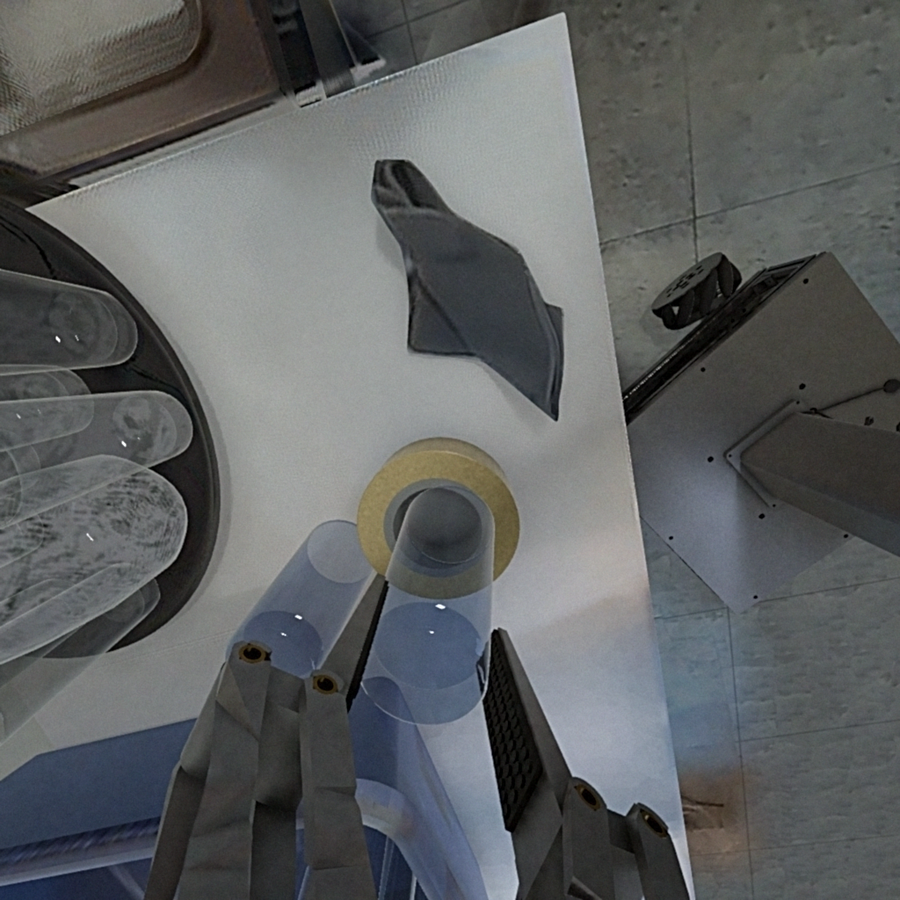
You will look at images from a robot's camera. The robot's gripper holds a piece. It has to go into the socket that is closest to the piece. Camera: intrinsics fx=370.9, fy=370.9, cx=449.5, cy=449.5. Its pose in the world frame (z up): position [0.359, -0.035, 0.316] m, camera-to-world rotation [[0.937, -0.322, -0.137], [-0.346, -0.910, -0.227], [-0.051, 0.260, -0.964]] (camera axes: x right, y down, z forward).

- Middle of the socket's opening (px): x=437, y=529
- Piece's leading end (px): x=449, y=525
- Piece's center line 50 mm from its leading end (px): x=441, y=569
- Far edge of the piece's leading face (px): x=444, y=562
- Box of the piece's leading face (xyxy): [405, 484, 494, 563]
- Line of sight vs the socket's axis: 28 degrees
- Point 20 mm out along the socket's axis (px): x=434, y=543
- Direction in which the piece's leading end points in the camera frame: [0.09, -0.32, 0.94]
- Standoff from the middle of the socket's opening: 3.8 mm
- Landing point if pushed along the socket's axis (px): x=449, y=522
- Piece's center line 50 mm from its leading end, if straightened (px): x=445, y=565
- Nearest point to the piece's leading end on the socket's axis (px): x=436, y=532
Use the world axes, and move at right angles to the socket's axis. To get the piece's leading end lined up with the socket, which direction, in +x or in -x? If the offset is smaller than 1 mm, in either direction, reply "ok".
-x
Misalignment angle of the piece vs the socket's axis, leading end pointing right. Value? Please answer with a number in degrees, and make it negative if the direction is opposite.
2
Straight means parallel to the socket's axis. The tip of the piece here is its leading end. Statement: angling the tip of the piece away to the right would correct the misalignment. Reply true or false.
false
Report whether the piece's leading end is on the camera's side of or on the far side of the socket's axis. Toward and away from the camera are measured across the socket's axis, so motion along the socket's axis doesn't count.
Camera's side
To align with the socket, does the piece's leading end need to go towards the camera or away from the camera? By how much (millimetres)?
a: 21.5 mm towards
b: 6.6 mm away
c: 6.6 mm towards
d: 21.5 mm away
b
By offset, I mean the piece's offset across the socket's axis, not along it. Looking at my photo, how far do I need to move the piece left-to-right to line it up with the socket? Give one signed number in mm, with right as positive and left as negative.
-8.2 mm
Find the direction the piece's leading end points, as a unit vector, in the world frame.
[0.06, 0.04, -1.00]
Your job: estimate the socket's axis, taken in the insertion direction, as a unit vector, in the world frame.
[0.00, 0.00, -1.00]
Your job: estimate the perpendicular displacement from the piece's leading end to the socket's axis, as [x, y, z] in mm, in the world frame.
[-10.3, -2.0, 0.0]
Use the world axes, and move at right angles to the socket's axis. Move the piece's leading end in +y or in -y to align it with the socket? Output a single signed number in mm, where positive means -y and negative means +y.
2.0
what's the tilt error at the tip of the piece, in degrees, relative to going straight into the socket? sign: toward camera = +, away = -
+4°
